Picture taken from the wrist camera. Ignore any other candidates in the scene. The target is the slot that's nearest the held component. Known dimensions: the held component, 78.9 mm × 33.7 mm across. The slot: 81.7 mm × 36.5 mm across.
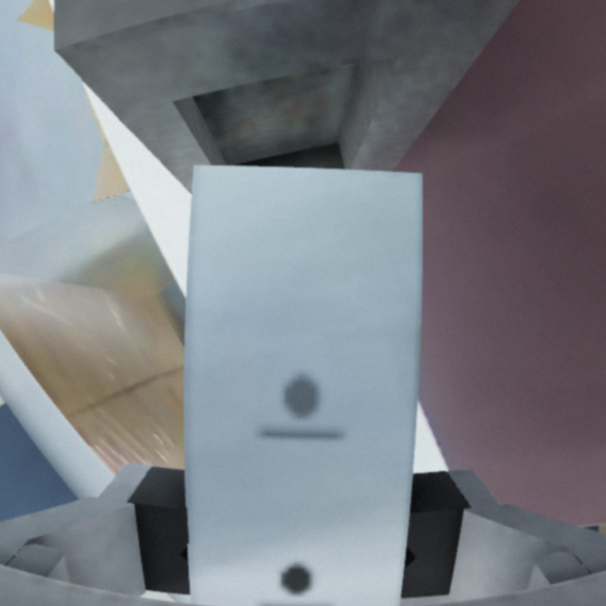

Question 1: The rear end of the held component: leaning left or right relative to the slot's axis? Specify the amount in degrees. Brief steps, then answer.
Leading end at [304, 212]
50 mm back along its center line: [297, 434]
If it were straight, that would be at [353, 429]
The difference has a component of 55.7 px left
At about 4.45 px/mm, that's 55.7 / 4.45 = 12.5 mm
Its rear end leans asin(12.5 / 50) = 14° that way, so its leading end points right
So: left, 14 degrees
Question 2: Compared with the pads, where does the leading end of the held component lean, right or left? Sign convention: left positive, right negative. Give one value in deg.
-1
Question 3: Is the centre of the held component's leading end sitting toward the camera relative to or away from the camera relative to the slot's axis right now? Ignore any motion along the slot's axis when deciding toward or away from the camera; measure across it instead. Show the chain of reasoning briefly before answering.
Leading end at [304, 212], slot at [289, 151]
Gap along the axis ≈ 15.3 mm
Pushed straight in, it lands at [289, 149]
Its miss has a component of 2.6 px toward the camera
Scale that way ≈ 1.25 px/mm
Offset = 2.6 / 1.25 = 2.1 mm
So: toward
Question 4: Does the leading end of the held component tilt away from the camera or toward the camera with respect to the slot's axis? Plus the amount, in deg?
0 degrees
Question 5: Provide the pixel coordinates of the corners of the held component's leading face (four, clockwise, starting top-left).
[193, 165], [422, 173], [357, 236], [246, 232]
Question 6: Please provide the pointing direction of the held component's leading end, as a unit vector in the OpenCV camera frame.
[0.03, -0.99, 0.11]
